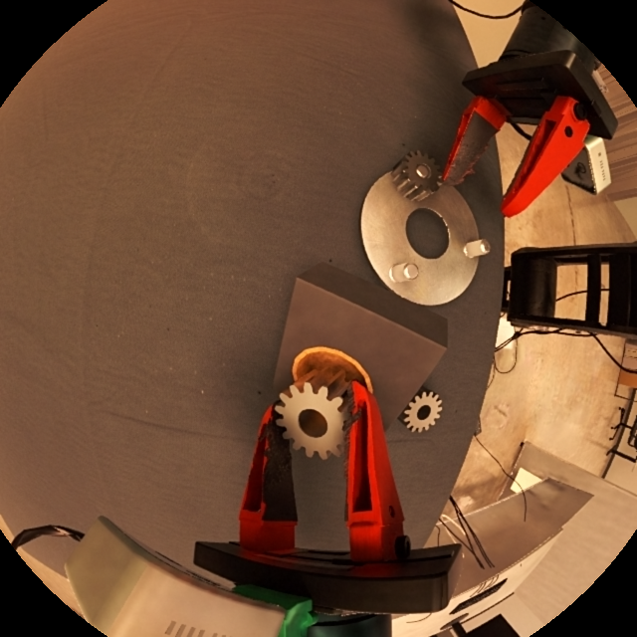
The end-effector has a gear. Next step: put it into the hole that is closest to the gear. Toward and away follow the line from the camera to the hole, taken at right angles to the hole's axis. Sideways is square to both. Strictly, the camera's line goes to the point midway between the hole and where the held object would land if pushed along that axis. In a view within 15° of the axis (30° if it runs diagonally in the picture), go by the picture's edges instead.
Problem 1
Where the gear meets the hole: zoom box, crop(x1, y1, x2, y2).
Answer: crop(270, 300, 430, 460)
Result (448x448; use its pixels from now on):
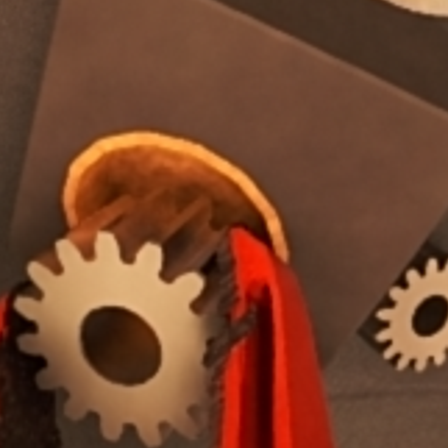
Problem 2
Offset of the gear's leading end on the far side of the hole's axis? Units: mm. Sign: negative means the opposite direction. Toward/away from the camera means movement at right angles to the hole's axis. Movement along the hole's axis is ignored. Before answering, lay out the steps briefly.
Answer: Leading end at (173, 289), hole at (169, 236)
Gap along the axis ≈ 8.3 mm
Pushed straight in, it lands at (188, 262)
Its miss has a component of 12.7 px to the far side
Scale that way ≈ 3.33 px/mm
Offset = 12.7 / 3.33 = 3.8 mm
So: 3.8
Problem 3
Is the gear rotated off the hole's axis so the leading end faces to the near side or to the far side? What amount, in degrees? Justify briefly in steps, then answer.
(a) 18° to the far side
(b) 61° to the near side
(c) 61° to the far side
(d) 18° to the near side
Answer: If it were straight, the gear would be seen about 50° from end-on
It's seen about 32° from end-on
Its tail end leans 50 - 32 = 18° to the near side, so its leading end points to the far side
So: a
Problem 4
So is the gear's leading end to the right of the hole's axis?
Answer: yes
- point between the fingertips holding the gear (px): (137, 281)
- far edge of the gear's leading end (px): (124, 357)
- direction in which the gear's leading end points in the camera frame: [0.40, -0.10, 0.91]
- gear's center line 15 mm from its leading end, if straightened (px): (141, 341)
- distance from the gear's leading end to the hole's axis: 7.2 mm
